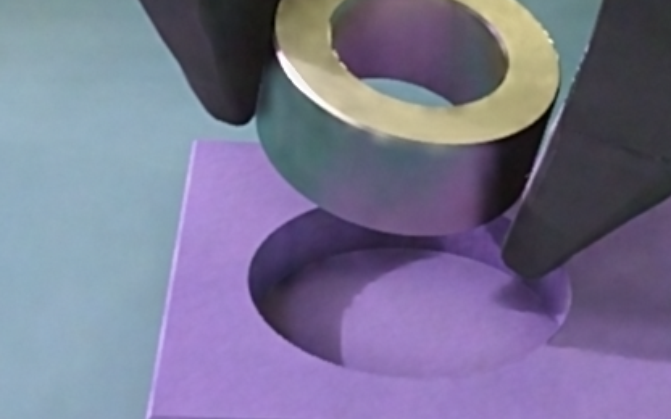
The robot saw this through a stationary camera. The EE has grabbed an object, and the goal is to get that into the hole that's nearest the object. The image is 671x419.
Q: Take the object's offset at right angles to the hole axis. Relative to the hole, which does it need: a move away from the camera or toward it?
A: toward
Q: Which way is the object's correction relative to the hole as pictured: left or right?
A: Right
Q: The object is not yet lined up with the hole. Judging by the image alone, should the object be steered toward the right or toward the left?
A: Toward the right
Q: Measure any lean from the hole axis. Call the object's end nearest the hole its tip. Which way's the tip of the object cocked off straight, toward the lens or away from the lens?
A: Away
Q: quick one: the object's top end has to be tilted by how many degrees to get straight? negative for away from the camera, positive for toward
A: -11.0°
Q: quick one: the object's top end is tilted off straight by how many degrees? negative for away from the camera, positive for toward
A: +11.0°
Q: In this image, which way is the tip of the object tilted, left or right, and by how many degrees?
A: Left, 9.2 degrees
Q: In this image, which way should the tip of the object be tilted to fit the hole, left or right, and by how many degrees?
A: Right, 9.2 degrees
